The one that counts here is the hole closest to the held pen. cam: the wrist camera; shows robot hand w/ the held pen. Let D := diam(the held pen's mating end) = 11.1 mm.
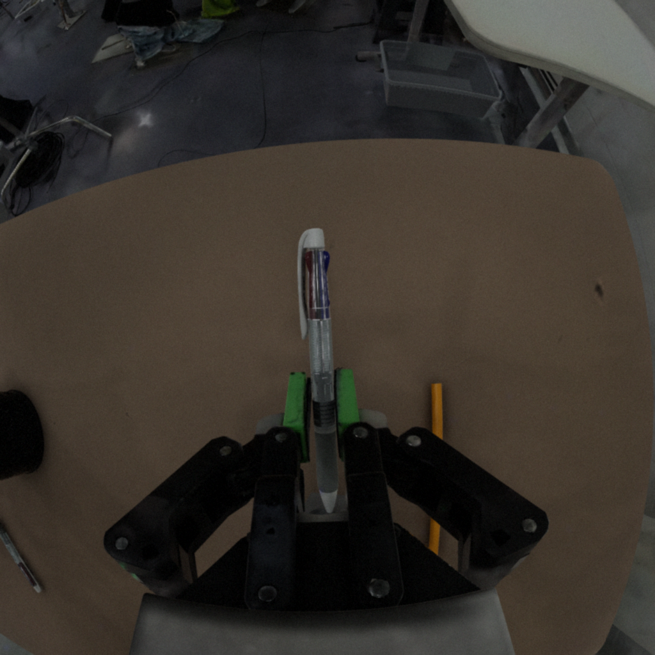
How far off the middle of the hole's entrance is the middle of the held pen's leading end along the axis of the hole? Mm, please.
0.4 mm
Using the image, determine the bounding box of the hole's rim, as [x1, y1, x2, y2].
[306, 508, 336, 526]
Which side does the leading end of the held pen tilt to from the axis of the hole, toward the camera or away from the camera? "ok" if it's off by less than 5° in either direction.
ok
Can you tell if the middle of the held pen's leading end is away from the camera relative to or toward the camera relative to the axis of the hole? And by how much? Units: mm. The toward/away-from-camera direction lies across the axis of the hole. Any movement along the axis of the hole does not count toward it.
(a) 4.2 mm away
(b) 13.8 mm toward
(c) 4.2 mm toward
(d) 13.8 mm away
a
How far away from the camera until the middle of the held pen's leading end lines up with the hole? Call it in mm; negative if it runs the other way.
-4.2
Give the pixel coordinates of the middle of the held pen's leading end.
(329, 511)
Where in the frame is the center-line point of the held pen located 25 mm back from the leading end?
(327, 473)
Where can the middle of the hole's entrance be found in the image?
(321, 517)
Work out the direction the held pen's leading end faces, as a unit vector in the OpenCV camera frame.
[0.05, 0.99, 0.12]
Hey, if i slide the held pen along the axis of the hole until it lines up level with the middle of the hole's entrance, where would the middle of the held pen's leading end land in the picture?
(329, 511)
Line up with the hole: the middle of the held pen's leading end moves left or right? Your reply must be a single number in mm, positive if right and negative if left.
-4.7
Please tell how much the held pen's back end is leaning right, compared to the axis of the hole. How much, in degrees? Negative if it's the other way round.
0
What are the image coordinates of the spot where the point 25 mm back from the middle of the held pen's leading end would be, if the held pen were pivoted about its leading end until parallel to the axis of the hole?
(327, 473)
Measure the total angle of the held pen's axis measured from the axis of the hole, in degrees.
1
